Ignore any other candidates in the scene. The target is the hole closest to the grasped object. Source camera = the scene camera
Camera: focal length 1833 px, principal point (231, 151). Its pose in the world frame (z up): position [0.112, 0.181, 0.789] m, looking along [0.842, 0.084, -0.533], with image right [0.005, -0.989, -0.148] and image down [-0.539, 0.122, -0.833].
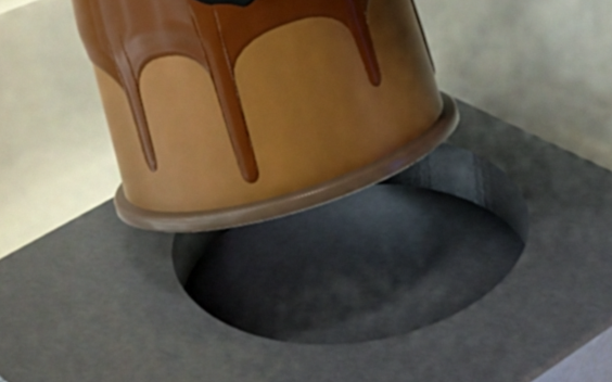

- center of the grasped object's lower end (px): (287, 165)
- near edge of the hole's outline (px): (367, 341)
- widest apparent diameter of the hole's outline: 359 px
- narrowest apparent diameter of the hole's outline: 206 px
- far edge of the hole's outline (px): (332, 136)
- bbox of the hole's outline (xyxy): [172, 134, 529, 344]
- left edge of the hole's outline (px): (171, 256)
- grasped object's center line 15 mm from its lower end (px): (263, 85)
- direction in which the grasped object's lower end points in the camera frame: [0.29, 0.92, 0.25]
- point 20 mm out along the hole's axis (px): (335, 136)
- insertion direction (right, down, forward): [0.15, 0.83, 0.53]
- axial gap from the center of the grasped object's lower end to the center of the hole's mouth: 14.1 mm
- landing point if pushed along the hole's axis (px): (297, 230)
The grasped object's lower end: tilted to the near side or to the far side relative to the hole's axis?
near side
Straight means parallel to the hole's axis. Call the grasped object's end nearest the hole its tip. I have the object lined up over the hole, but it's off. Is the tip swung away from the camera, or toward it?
Toward the camera.
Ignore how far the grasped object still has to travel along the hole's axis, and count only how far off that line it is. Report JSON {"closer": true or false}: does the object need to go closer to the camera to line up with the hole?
{"closer": true}
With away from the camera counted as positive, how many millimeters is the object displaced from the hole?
2.3 mm
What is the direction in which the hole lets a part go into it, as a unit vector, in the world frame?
[0.00, 0.00, -1.00]
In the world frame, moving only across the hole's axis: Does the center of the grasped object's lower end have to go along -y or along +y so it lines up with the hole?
-y
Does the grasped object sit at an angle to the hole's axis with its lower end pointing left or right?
right
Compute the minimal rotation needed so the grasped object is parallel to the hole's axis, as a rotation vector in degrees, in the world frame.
[9, -17, 0]
